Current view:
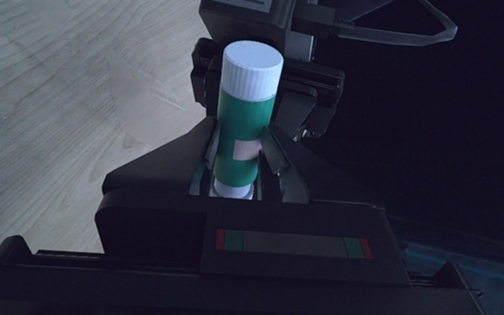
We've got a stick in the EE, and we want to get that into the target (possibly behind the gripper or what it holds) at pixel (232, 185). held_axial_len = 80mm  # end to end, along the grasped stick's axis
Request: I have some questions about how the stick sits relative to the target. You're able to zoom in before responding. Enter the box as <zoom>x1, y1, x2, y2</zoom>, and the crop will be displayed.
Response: <zoom>140, 80, 320, 260</zoom>
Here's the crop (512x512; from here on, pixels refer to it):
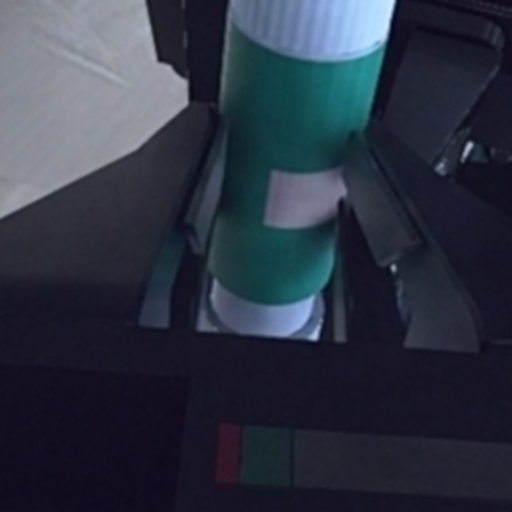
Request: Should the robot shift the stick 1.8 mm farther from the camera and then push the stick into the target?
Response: Yes. It's already straight, so go ahead.
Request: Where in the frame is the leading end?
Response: (262, 299)
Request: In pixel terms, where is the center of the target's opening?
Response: (263, 298)
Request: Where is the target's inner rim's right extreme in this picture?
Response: (315, 307)
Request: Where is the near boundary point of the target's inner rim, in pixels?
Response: (256, 340)
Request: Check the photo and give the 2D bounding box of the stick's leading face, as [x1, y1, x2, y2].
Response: [213, 262, 311, 339]
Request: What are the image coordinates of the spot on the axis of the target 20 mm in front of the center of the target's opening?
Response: (275, 229)
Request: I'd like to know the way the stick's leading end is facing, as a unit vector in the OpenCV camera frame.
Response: [-0.15, 0.71, 0.69]
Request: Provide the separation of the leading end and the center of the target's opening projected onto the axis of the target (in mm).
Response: 1.8 mm
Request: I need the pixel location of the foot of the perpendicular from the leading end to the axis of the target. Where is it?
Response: (264, 293)
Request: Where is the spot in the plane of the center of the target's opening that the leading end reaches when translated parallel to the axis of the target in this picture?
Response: (261, 305)
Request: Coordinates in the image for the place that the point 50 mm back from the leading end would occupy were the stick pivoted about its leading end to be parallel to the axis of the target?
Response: (297, 98)
